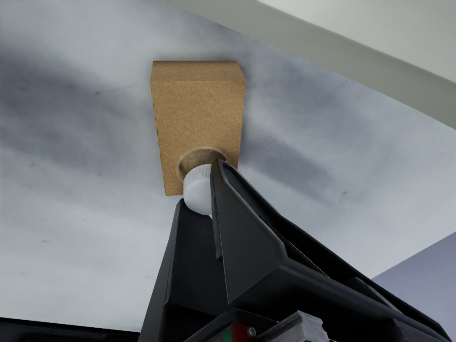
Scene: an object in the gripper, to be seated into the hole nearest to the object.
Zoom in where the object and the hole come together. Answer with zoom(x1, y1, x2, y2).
zoom(170, 130, 270, 230)
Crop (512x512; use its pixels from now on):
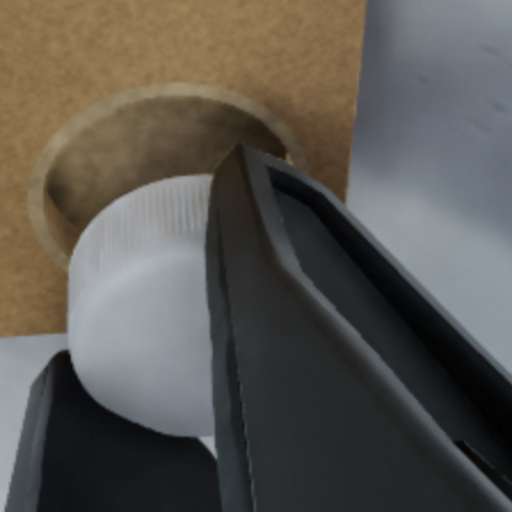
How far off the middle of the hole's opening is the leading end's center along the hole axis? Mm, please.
12.1 mm
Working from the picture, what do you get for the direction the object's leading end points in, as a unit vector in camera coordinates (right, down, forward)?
[-0.10, -0.62, 0.78]
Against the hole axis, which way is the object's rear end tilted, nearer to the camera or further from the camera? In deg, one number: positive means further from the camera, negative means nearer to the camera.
-2.3
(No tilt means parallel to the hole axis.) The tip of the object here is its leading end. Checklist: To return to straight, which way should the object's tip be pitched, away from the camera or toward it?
The tip should be pitched 2.3° toward the camera.
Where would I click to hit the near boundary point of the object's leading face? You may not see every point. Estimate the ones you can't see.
(185, 174)
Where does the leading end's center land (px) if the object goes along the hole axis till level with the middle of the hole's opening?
(189, 205)
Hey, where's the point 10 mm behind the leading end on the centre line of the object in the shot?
(204, 341)
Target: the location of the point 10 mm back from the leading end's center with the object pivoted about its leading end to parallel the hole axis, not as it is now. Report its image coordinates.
(210, 343)
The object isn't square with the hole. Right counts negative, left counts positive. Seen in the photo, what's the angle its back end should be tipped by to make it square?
-3.0°
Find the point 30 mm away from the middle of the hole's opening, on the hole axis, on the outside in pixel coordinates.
(198, 393)
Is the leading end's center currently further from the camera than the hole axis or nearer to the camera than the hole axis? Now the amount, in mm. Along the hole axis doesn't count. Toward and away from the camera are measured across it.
1.5 mm further
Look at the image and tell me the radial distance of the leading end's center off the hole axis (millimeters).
2.4
